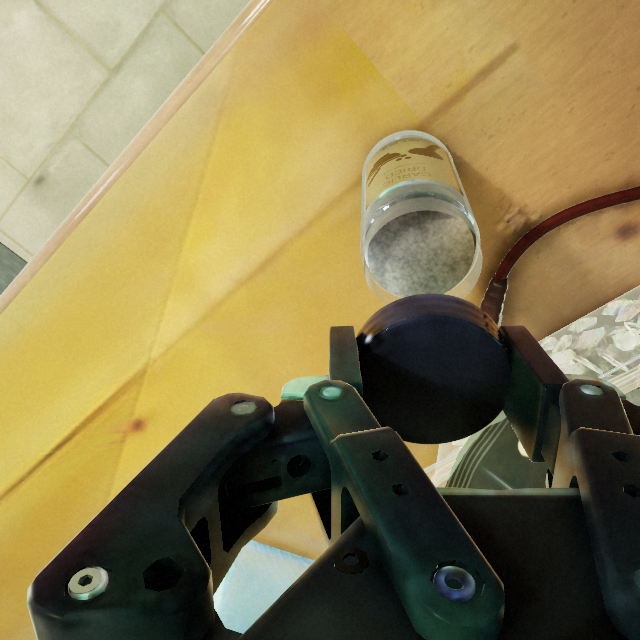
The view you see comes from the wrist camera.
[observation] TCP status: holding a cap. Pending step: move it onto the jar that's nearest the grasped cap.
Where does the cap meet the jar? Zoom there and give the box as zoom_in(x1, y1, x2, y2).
zoom_in(230, 130, 570, 470)
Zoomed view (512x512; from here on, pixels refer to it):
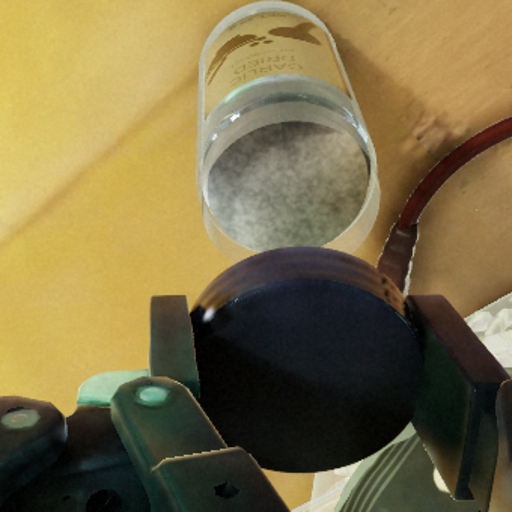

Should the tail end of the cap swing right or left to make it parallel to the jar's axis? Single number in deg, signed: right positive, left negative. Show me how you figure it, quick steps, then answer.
Leading end at (297, 344)
10 mm back along its center line: (301, 375)
If it were straight, that would be at (301, 377)
The difference has a component of 0.2 px left
At about 5.44 px/mm, that's 0.2 / 5.44 = 0.0 mm
Its tail end leans asin(0.0 / 10) = 0° that way
So: 0

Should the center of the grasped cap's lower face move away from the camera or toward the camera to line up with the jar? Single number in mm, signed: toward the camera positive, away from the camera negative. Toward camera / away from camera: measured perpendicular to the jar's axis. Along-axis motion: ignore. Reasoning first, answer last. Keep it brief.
Leading end at (297, 344), jar at (286, 186)
Gap along the axis ≈ 43.2 mm
Pushed straight on, it lands at (281, 235)
Its miss has a component of 46.6 px away from the camera
Scale that way ≈ 3.75 px/mm
Offset = 46.6 / 3.75 = 12.4 mm
So: 12.4

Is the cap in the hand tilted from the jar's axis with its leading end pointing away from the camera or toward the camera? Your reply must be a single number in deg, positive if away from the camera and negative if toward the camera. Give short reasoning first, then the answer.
If it were straight, the cap would be seen about 38° from end-on
It's seen about 35° from end-on
Its tail end leans 38 - 35 = 3° toward the camera, so its leading end points away from the camera
So: 3
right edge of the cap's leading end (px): (414, 329)
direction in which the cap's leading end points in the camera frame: [0.08, -0.52, 0.85]
